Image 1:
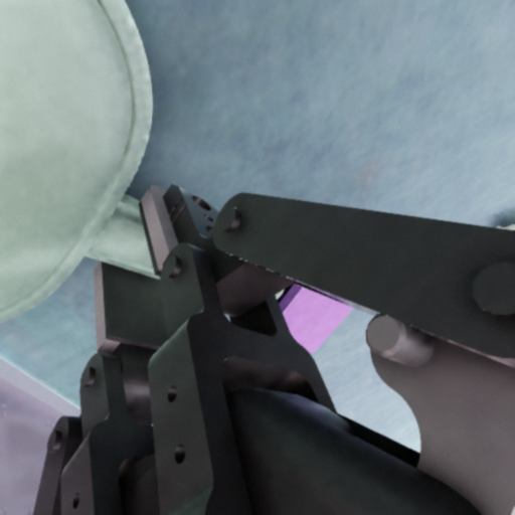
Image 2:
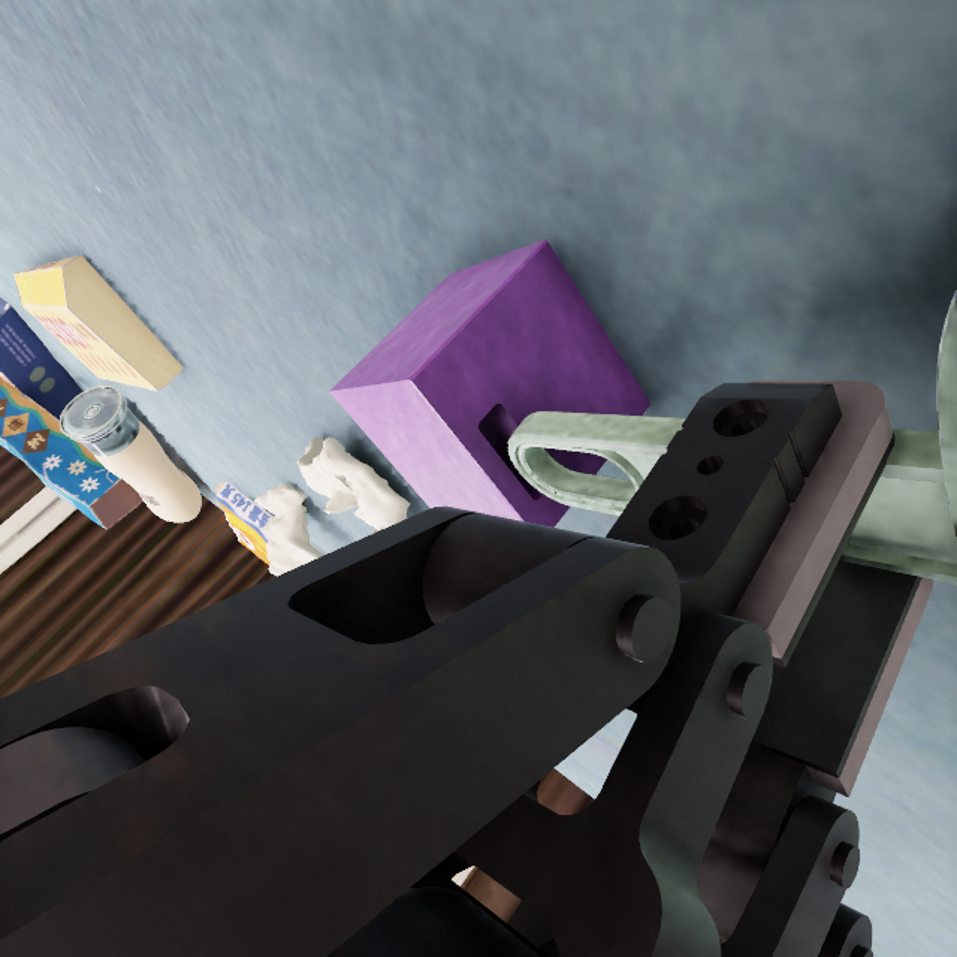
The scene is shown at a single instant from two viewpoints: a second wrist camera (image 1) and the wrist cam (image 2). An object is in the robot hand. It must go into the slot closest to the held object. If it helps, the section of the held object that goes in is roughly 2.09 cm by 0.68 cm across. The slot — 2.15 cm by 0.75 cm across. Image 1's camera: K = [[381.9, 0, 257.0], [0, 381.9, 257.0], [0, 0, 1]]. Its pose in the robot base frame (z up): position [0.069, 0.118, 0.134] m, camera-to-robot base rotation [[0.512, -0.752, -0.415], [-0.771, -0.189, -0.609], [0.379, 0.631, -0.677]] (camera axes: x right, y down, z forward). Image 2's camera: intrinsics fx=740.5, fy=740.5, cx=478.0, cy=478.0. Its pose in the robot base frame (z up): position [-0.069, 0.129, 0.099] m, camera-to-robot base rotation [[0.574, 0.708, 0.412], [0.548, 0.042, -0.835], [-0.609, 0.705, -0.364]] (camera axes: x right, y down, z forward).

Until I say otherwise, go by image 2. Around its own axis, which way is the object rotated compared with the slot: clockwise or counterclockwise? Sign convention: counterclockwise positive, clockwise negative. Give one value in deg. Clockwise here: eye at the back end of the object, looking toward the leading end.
0

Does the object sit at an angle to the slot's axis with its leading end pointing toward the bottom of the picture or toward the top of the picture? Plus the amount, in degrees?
up, 4°

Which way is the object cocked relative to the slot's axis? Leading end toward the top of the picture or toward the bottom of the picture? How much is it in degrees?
up, 4°

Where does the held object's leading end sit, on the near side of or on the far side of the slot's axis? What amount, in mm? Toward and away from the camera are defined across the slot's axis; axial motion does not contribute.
far side, 0.1 mm

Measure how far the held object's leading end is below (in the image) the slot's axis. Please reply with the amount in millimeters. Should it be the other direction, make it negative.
0.5

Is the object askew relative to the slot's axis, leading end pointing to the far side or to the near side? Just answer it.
near side

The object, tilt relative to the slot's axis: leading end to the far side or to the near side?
near side
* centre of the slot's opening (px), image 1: (278, 293)
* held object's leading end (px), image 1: (276, 292)
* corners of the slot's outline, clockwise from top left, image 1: (288, 269), (296, 281), (268, 316), (262, 304)
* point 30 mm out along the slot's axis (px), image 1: (220, 283)
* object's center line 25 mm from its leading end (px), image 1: (233, 275)
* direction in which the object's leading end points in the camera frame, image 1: [0.70, 0.33, 0.63]
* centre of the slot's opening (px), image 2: (517, 452)
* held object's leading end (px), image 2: (522, 455)
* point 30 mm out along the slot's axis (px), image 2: (622, 455)
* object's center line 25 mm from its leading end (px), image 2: (620, 468)
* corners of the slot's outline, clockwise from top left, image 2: (498, 400), (556, 477), (535, 502), (476, 426)
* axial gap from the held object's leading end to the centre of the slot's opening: 1.4 mm
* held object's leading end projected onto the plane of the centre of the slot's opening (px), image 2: (518, 455)
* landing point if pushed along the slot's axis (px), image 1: (279, 293)

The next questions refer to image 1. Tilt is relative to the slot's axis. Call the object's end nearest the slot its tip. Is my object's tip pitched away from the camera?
Yes.

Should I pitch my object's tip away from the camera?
No.
